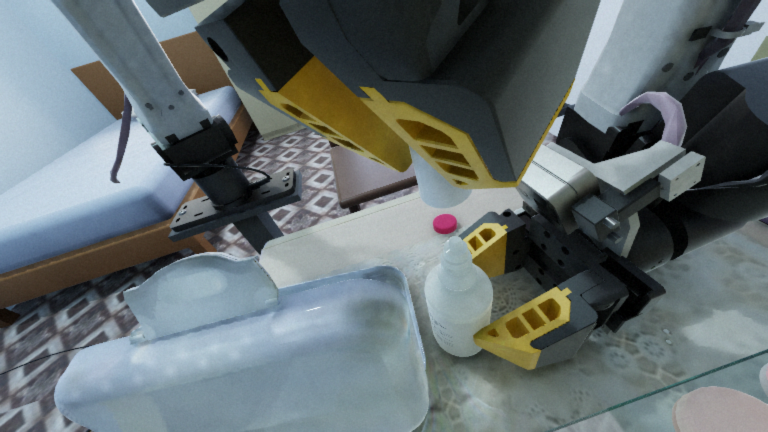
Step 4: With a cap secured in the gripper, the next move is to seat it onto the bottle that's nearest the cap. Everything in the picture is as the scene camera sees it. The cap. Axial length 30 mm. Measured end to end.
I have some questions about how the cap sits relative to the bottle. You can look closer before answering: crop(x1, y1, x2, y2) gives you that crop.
crop(390, 130, 510, 250)
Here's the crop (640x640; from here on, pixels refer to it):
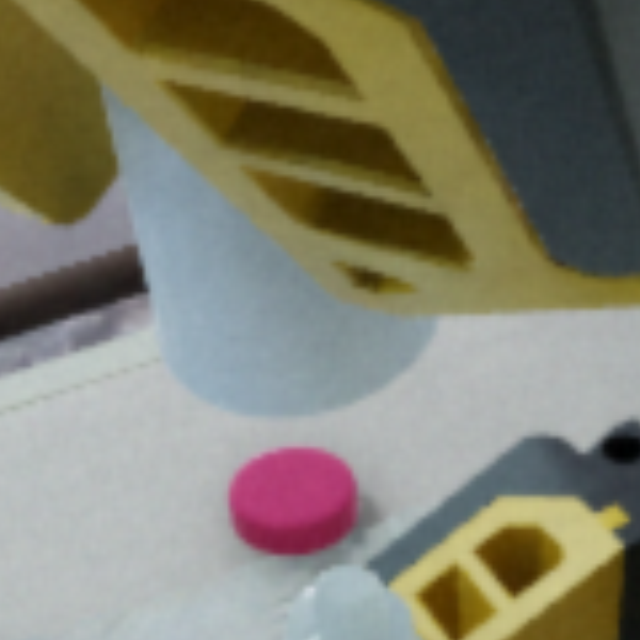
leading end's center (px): [296, 308]
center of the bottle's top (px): [347, 583]
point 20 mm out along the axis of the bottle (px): [338, 440]
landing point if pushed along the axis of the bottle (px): [317, 567]
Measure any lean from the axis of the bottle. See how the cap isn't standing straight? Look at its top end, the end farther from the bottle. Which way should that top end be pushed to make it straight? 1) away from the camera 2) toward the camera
1
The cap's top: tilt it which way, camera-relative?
Away from the camera.
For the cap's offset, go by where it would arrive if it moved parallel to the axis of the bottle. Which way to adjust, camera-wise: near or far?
Near.
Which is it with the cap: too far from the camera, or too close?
Too far from the camera, 2.3 mm.
